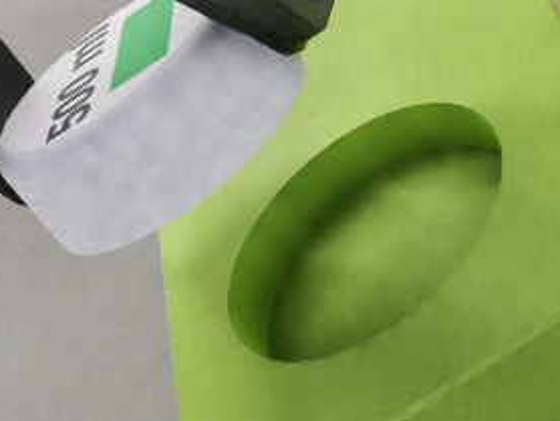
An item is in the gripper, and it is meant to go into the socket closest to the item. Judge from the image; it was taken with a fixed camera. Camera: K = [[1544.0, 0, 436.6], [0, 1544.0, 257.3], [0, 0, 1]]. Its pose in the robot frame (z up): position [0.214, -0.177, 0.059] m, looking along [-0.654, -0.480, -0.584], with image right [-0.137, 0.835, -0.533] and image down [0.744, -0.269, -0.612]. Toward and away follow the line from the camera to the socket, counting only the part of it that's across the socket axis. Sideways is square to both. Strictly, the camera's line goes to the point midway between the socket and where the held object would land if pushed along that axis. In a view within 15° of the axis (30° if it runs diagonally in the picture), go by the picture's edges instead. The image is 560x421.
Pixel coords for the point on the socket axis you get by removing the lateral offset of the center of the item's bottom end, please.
x=274, y=131
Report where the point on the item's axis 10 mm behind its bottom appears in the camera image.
x=122, y=77
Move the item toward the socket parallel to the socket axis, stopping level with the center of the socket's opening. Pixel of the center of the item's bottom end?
x=267, y=236
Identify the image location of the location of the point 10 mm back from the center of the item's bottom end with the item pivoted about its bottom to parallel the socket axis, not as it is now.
x=120, y=84
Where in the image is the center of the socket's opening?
x=360, y=226
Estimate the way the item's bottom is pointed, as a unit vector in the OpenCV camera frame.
[0.54, 0.70, 0.47]
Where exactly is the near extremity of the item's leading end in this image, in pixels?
x=217, y=188
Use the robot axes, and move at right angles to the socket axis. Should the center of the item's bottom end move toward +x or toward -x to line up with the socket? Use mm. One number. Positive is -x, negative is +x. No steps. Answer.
-3.6
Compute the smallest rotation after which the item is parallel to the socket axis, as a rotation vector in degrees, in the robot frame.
[-2, 8, 0]
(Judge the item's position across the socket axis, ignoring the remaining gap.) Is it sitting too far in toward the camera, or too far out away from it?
Too far out away from it
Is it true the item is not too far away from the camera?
No
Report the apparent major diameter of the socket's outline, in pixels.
330 px
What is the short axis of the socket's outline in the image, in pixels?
181 px
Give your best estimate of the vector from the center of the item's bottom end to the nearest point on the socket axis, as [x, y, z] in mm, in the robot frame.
[3.6, 13.7, 0.0]
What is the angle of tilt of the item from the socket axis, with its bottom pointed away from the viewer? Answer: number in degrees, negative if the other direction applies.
-7.5
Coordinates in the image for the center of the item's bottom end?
x=181, y=147
